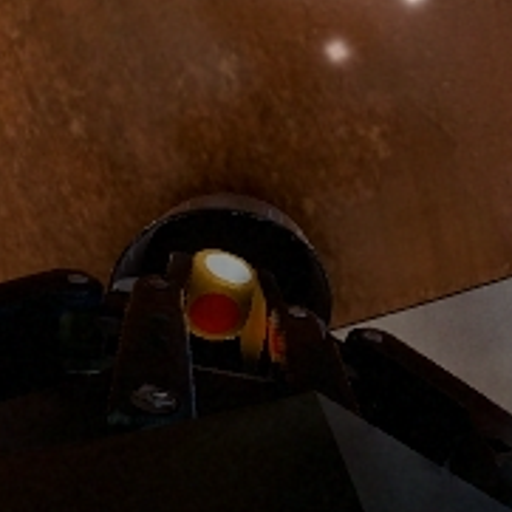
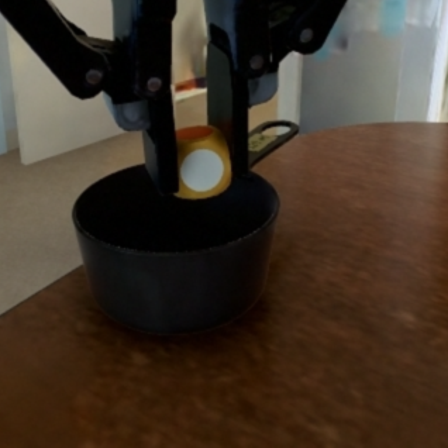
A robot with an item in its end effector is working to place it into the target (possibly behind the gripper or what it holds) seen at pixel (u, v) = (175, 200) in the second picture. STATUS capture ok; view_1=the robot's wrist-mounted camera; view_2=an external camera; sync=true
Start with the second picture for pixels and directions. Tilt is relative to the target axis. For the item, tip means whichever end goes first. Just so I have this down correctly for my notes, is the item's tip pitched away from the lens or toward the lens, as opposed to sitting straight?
Toward

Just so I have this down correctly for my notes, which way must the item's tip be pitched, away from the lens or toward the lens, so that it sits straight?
Away

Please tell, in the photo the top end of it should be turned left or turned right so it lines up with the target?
right

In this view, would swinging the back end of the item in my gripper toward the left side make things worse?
Yes

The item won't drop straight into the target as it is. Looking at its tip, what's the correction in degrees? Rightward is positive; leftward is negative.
-6°

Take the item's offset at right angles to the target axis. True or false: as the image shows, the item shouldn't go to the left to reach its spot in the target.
False

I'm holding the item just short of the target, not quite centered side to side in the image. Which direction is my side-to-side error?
Rightward.

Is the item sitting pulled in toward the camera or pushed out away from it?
Pulled in toward the camera, 18.5 mm.
